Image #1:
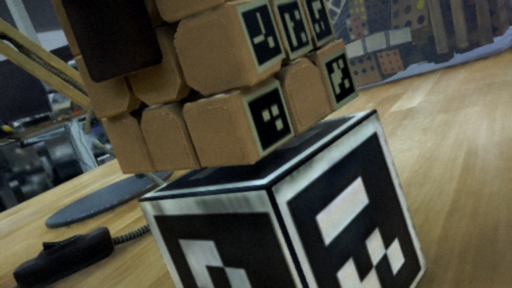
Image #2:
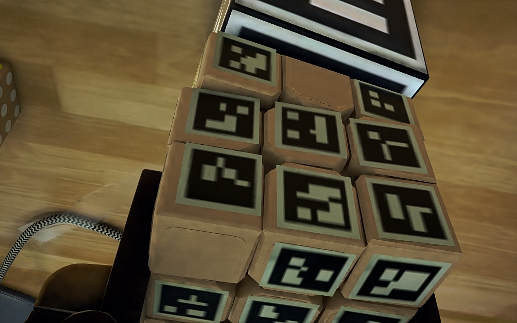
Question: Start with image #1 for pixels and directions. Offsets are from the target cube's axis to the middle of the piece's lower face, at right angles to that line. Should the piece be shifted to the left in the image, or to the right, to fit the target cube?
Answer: It should be shifted to the right.
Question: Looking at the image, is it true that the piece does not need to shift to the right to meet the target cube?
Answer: No
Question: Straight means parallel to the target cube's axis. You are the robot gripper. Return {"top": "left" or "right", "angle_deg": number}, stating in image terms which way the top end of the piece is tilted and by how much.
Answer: {"top": "right", "angle_deg": 3}
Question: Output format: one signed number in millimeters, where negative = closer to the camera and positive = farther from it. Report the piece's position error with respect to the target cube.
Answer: 5
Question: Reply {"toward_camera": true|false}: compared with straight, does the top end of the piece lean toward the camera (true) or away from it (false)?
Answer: {"toward_camera": true}
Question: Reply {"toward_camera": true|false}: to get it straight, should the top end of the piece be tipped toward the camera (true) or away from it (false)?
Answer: {"toward_camera": false}
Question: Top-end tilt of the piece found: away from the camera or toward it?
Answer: The top end is tilted 3° toward the camera.
